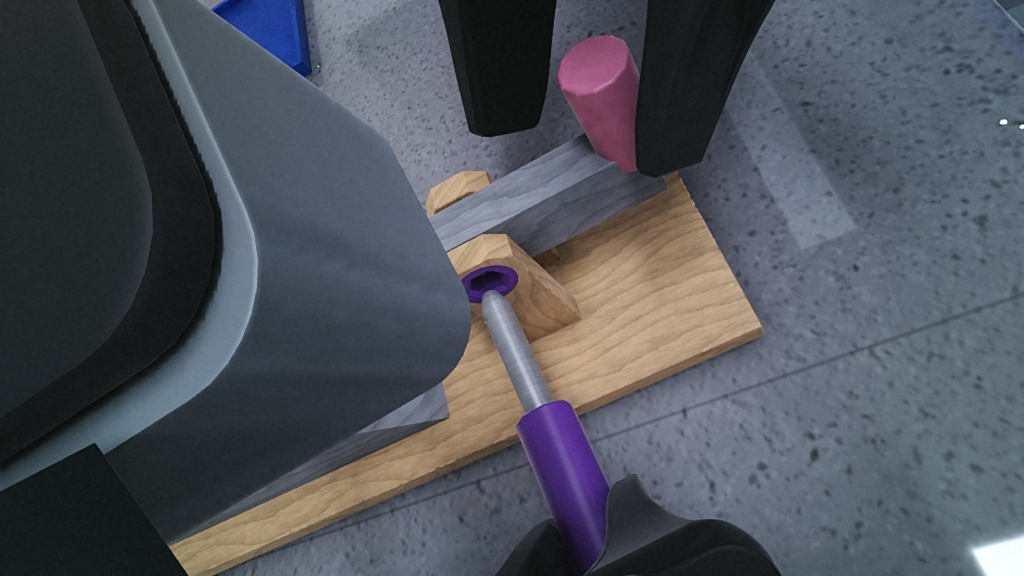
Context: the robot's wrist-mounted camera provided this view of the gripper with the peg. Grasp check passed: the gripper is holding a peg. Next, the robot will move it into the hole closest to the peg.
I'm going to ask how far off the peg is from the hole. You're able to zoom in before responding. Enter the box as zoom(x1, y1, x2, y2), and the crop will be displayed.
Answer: zoom(440, 230, 600, 390)
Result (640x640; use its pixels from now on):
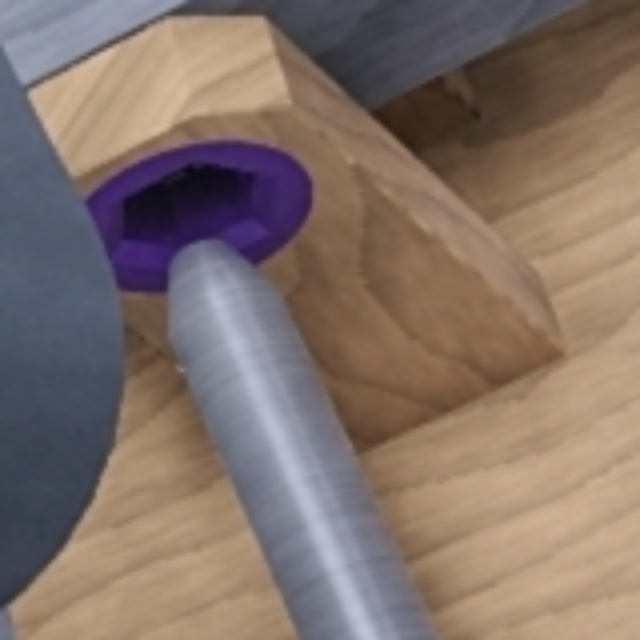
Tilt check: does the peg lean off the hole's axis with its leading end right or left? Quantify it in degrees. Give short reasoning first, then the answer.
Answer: Leading end at (197, 254)
20 mm back along its center line: (311, 508)
If it were straight, that would be at (271, 509)
The difference has a component of 38.5 px right
At about 15.8 px/mm, that's 38.5 / 15.8 = 2.4 mm
Its rear end leans asin(2.4 / 20) = 7° that way, so its leading end points left
Answer: Left, 7°
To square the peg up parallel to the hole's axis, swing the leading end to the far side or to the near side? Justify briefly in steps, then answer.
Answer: Leading end at (197, 254)
20 mm back along its center line: (311, 508)
If it were straight, that would be at (271, 509)
The difference has a component of 13.9 px to the far side
At about 7.32 px/mm, that's 13.9 / 7.32 = 1.9 mm
Its rear end leans asin(1.9 / 20) = 5° that way, so its leading end points to the near side
Answer: Far side
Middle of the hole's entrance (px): (191, 216)
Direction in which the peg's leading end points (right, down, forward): [-0.38, -0.81, 0.46]
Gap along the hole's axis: 3.0 mm
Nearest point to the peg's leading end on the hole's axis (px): (202, 251)
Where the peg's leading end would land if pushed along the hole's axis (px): (187, 218)
